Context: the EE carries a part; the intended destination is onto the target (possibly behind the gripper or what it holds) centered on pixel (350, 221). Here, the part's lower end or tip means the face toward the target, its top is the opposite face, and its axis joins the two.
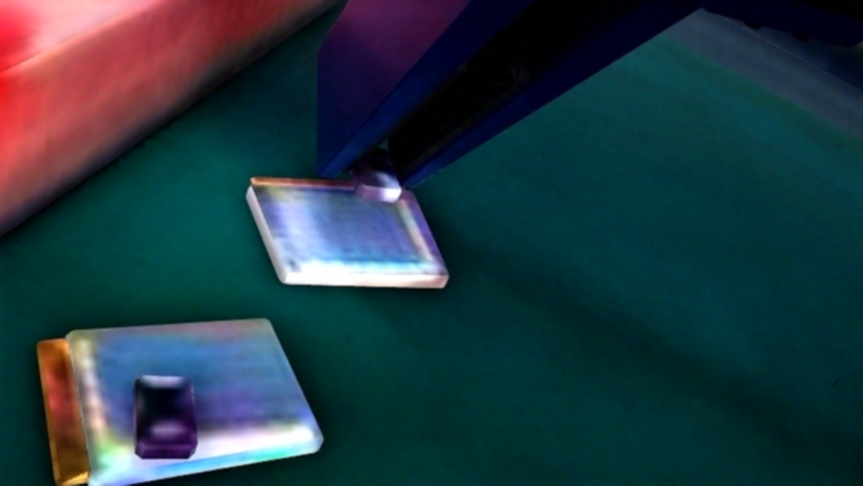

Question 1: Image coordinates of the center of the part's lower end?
(370, 177)
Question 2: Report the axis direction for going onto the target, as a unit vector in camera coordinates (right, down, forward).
[-0.35, 0.73, 0.59]
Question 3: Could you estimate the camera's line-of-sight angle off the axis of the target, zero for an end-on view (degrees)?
53°
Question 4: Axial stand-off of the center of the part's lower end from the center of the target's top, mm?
15.4 mm
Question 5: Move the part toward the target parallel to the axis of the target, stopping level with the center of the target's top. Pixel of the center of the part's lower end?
(347, 235)
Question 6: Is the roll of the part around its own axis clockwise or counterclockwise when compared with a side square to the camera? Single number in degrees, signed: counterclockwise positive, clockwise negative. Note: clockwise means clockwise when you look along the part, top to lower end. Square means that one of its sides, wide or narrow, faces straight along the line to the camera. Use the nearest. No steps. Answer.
25
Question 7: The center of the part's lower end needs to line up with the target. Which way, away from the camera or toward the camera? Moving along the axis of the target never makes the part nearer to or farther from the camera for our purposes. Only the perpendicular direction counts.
Away
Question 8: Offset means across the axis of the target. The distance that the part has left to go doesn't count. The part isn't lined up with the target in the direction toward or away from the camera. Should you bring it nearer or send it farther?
Farther
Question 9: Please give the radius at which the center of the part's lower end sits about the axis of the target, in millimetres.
4.8 mm
